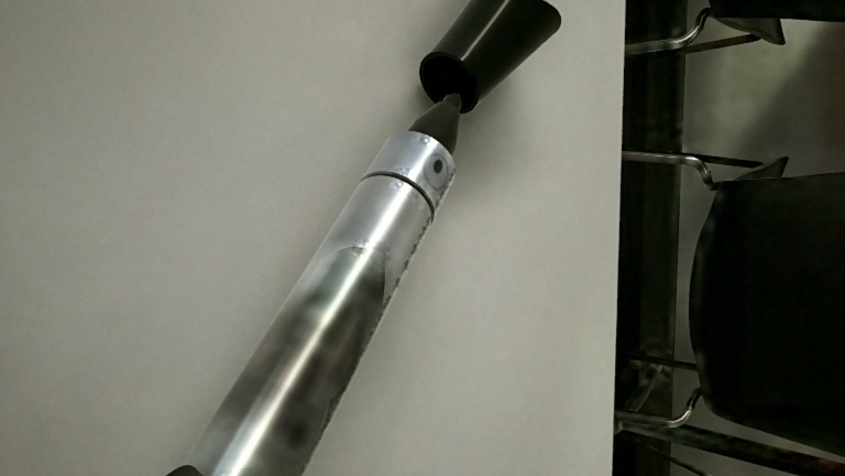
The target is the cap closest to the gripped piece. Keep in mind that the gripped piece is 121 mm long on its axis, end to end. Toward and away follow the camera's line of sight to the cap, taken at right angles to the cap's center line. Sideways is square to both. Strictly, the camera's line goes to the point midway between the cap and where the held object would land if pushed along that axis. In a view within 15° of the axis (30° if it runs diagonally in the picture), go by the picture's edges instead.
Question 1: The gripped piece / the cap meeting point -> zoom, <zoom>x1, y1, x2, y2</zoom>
<zoom>370, 0, 560, 190</zoom>
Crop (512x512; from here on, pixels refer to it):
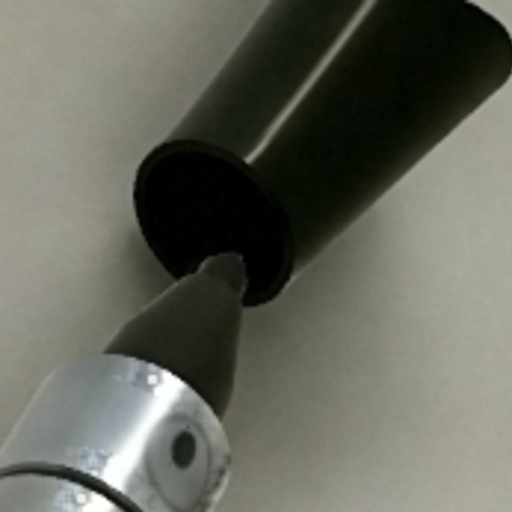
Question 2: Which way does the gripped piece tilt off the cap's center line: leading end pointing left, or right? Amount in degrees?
left, 9.3 degrees
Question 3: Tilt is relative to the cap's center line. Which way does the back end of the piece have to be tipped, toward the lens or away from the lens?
Away from the lens
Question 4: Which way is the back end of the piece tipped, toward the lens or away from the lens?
Toward the lens
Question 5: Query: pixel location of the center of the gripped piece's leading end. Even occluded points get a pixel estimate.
(234, 256)
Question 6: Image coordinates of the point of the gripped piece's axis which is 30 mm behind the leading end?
(100, 494)
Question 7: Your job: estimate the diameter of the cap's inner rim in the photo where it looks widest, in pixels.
167 px
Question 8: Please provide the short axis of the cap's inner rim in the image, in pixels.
116 px
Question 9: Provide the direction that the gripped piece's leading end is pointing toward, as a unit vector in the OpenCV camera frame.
[0.35, -0.69, 0.63]
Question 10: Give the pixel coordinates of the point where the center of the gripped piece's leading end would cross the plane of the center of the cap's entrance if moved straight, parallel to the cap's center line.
(242, 248)
